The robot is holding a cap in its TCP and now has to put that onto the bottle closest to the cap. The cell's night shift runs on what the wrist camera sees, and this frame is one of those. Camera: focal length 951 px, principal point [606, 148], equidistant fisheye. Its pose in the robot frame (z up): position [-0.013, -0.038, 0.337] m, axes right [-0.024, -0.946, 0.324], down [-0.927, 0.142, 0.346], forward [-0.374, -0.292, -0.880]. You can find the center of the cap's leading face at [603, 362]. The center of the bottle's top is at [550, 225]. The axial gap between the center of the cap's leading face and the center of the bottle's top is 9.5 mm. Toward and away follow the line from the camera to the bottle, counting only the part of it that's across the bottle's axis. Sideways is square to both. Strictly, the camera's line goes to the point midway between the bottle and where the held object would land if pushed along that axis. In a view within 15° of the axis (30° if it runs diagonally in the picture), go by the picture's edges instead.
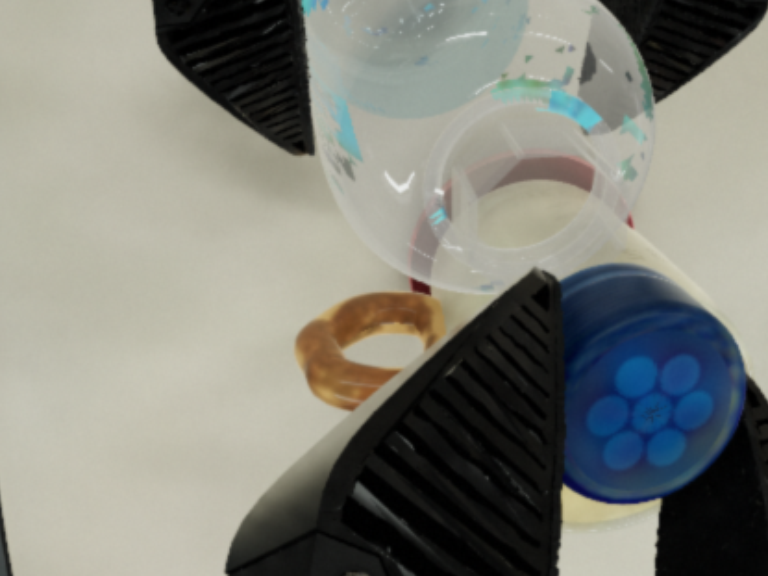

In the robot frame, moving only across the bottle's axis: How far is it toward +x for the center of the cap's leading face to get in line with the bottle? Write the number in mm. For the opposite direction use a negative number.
+19
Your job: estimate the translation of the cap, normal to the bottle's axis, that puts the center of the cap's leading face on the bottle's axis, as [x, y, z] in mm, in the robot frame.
[18.7, 4.4, 0.0]
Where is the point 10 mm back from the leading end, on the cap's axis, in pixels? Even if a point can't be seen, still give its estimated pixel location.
[631, 391]
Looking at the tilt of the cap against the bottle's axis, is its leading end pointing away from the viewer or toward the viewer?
Away
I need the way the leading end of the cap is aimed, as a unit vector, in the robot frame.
[-0.12, 0.07, -0.99]
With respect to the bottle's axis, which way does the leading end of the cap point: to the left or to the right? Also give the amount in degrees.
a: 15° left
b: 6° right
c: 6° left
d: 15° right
c
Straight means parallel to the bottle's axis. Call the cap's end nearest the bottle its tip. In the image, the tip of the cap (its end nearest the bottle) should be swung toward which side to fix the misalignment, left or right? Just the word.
right
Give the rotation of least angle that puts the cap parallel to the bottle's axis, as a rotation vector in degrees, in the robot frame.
[-4, -7, 0]
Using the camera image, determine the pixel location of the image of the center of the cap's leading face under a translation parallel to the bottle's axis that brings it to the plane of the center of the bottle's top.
[584, 329]
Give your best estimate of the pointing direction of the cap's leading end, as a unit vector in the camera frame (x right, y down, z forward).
[-0.38, -0.22, 0.90]
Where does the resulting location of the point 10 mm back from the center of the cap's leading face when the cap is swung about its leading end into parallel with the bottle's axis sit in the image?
[627, 400]
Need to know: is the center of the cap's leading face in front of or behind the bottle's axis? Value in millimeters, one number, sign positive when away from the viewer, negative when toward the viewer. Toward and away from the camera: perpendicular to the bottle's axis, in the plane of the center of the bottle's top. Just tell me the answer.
+19
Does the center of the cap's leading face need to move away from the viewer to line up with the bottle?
No
